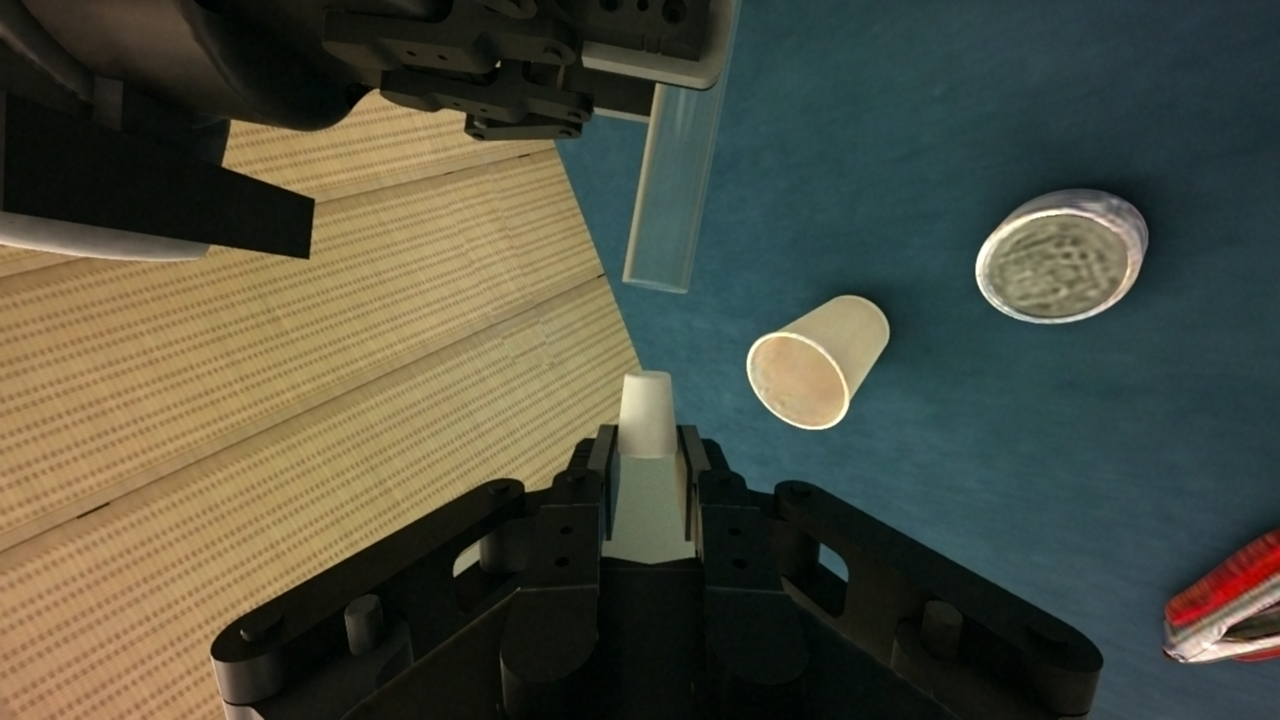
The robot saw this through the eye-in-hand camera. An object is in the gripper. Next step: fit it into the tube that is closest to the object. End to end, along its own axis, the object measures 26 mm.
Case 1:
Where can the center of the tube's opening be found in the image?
[654, 287]
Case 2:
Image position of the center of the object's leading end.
[647, 373]
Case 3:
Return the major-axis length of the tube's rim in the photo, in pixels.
59 px
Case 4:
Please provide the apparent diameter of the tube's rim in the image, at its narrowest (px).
4 px
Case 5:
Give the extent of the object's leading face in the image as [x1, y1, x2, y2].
[624, 370, 670, 376]
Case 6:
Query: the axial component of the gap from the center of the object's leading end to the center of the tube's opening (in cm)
2.80 cm
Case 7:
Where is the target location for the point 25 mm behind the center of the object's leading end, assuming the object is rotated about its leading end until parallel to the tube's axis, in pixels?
[634, 445]
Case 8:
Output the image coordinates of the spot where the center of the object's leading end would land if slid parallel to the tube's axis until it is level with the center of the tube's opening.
[662, 290]
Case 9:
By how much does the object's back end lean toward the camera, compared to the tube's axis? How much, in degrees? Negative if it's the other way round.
0.0
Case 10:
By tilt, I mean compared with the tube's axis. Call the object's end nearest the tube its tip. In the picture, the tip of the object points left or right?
left
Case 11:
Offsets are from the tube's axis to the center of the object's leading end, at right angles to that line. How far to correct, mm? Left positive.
2.6 mm
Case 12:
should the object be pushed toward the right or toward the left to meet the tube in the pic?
toward the left
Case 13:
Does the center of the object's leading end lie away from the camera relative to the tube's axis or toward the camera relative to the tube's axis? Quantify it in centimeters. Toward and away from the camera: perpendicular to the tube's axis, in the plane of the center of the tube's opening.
Hard to tell from this view: probably between 0.90 cm toward and 1.20 cm away. I'd look again from closer, or from another side.
